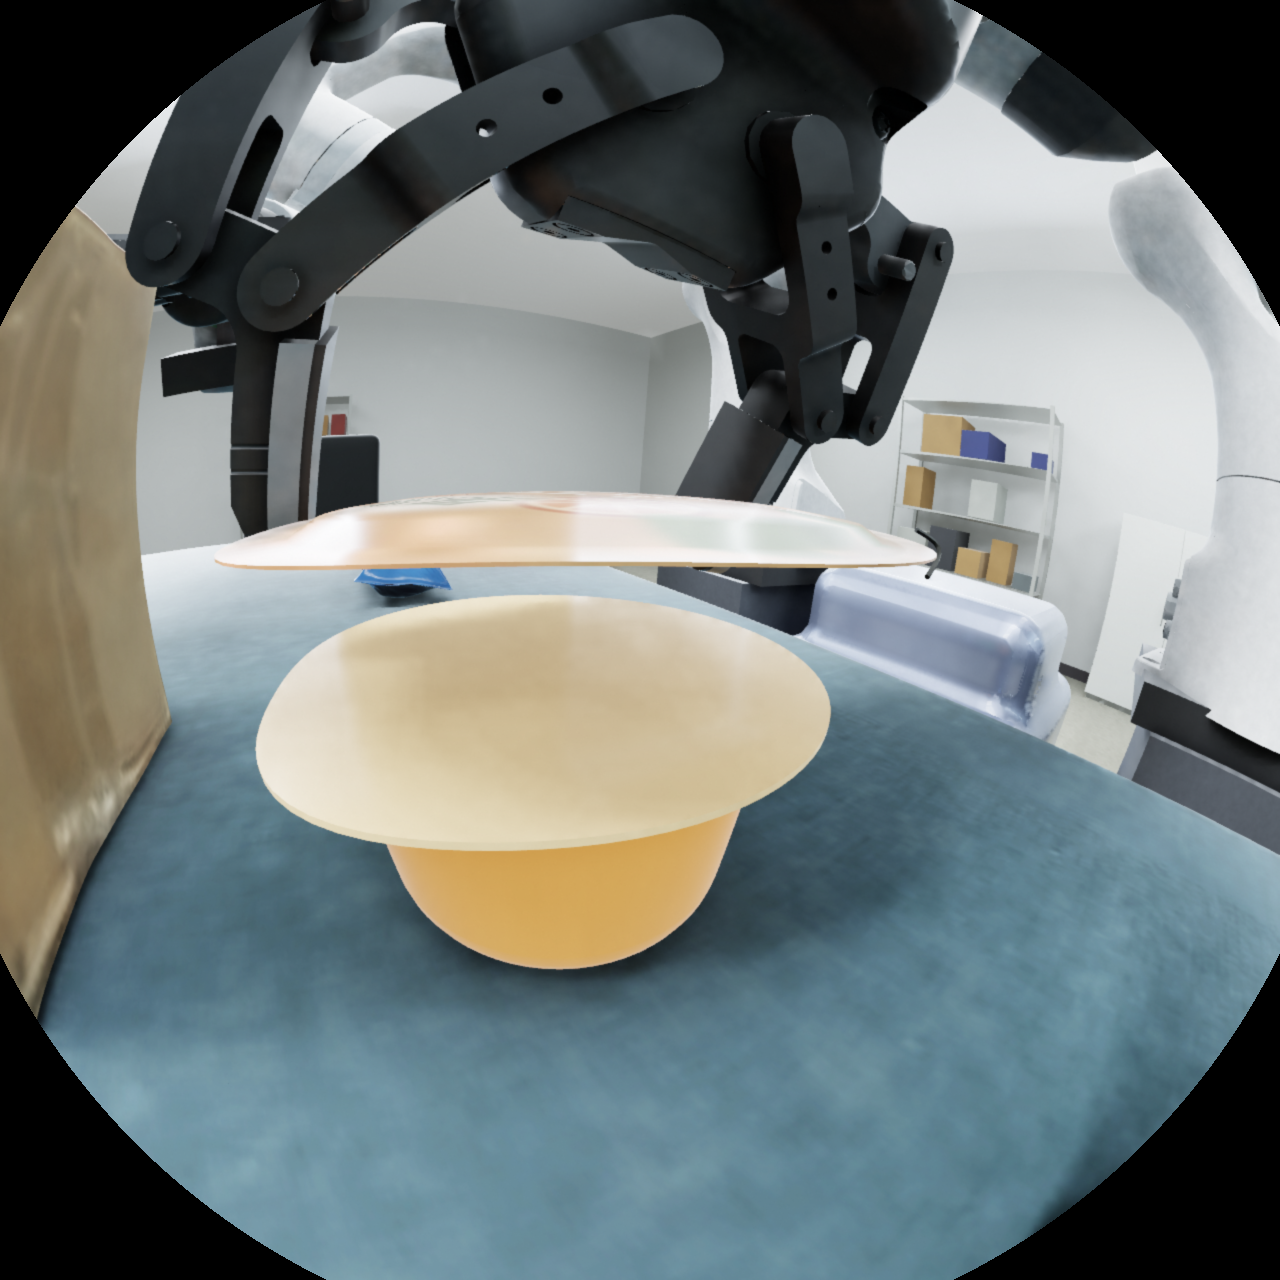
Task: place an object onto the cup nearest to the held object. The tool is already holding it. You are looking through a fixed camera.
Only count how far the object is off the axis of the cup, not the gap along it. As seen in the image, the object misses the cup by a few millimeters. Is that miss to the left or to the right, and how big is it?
To the right, 5.5 mm
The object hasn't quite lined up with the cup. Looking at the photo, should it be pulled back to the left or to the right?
It should be pulled back to the left.
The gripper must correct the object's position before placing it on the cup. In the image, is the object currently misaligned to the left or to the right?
To the right
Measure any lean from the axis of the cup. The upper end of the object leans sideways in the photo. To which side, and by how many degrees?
Left, 2°
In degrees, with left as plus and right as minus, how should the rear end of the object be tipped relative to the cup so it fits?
-2°
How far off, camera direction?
7.1 mm too close to the camera.
